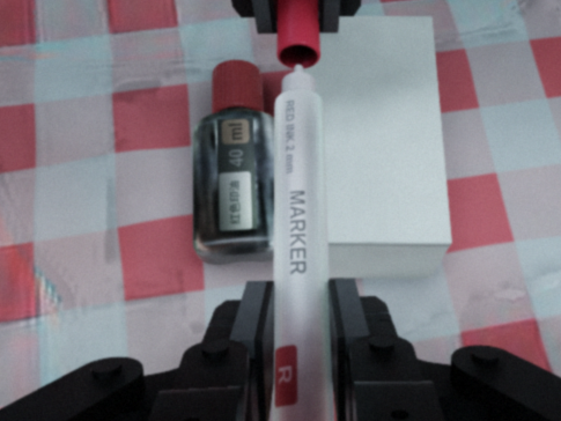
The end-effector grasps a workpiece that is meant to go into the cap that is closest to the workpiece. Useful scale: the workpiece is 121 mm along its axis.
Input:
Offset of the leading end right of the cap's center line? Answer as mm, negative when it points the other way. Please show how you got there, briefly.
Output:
Leading end at (298, 65), cap at (298, 57)
Gap along the axis ≈ 4.6 mm
Pushed straight in, it lands at (298, 52)
Its miss has a component of 0.3 px left
Scale that way ≈ 3.16 px/mm
Offset = 0.3 / 3.16 = 0.1 mm
=> -0.1
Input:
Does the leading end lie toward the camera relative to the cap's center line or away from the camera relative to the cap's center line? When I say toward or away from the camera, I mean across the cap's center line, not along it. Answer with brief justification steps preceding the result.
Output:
Leading end at (298, 65), cap at (298, 57)
Gap along the axis ≈ 4.6 mm
Pushed straight in, it lands at (298, 52)
Its miss has a component of 4.1 px toward the camera
Scale that way ≈ 1.96 px/mm
Offset = 4.1 / 1.96 = 2.1 mm
=> Toward
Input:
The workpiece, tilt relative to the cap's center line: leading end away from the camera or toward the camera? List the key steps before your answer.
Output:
If it were straight, the workpiece would be seen about 54° from end-on
It's seen about 50° from end-on
Its tail end leans 54 - 50 = 4° toward the camera, so its leading end points away from the camera
=> Away
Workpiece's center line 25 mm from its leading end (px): (299, 132)
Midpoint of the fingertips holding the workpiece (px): (302, 326)
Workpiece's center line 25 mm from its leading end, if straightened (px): (299, 136)
